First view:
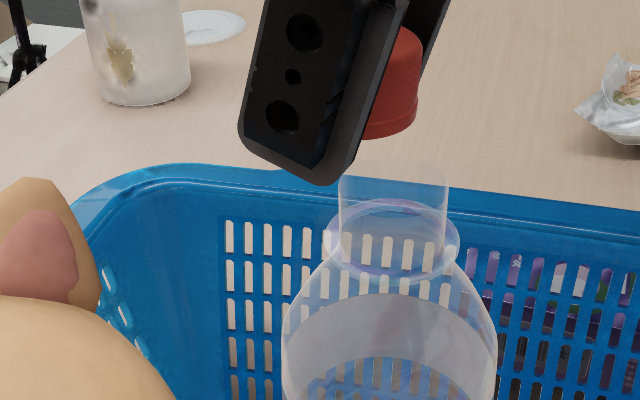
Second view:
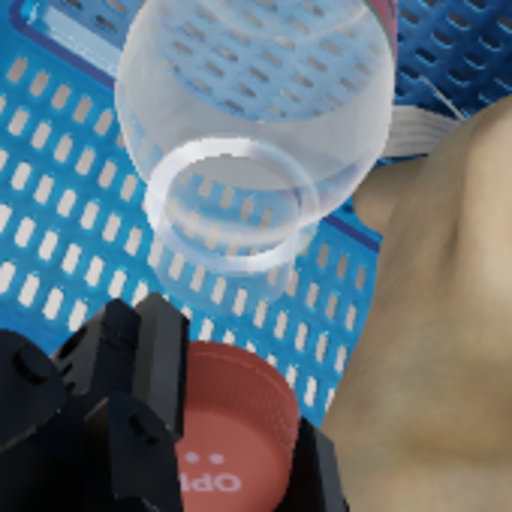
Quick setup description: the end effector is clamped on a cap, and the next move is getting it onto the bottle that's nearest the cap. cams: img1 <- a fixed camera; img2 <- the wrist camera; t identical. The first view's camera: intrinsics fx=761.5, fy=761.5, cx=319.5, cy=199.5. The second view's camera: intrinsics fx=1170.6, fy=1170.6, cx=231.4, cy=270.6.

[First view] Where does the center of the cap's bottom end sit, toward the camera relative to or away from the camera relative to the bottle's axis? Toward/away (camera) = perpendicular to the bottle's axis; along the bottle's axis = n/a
Toward

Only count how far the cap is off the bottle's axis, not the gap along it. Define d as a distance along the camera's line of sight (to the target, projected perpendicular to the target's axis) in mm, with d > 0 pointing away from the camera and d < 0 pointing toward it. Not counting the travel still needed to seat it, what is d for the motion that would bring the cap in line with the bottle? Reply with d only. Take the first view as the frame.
5.7

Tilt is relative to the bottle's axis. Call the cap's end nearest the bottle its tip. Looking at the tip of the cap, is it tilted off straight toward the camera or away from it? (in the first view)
Toward

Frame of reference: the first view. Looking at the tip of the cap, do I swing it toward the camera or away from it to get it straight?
Away

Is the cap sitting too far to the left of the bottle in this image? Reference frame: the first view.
Yes

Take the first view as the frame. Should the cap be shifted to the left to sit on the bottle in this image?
No

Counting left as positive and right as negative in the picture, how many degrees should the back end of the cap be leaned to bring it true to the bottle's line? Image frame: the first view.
4.5°
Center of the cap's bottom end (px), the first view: [345, 107]
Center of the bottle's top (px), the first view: [391, 236]
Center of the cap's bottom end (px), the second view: [212, 408]
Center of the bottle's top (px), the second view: [231, 210]
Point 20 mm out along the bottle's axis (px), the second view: [217, 283]
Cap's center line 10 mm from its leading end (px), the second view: [202, 451]
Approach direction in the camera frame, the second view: [0.12, -0.65, 0.75]
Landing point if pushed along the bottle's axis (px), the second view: [238, 260]
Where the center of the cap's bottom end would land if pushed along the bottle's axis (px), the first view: [346, 251]

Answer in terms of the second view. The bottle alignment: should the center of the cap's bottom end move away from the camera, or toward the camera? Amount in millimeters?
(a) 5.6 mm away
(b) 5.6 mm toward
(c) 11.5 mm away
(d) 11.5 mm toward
d

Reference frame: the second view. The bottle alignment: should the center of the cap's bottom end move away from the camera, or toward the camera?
Toward
